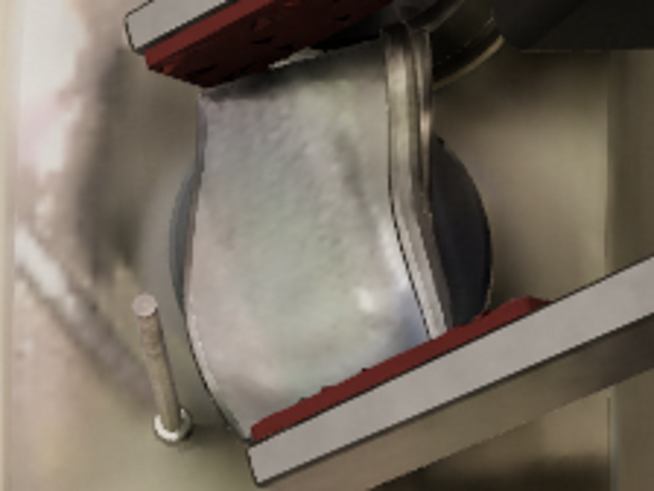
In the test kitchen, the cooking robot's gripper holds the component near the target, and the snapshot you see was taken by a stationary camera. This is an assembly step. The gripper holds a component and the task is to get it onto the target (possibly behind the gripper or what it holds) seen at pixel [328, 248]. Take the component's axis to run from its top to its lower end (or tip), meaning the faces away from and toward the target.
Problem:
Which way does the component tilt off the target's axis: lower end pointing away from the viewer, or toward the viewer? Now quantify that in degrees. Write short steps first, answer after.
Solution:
Lower end at (312, 241)
10 mm back along its center line: (310, 213)
If it were straight, that would be at (309, 214)
The difference has a component of 0.4 px away from the viewer
At about 7.99 px/mm, that's 0.4 / 7.99 = 0.1 mm
Its top leans asin(0.1 / 10) = 1° that way, so its lower end points toward the viewer
=> Toward, 1 deg

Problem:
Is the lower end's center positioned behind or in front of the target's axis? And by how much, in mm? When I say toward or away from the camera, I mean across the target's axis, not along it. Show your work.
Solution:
Lower end at (312, 241), target at (328, 248)
Gap along the axis ≈ 4.8 mm
Pushed straight on, it lands at (314, 253)
Its miss has a component of 3.4 px toward the viewer
Scale that way ≈ 7.83 px/mm
Offset = 3.4 / 7.83 = 0.4 mm
=> In front, 0.4 mm
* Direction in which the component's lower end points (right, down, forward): [0.06, 0.32, 0.95]
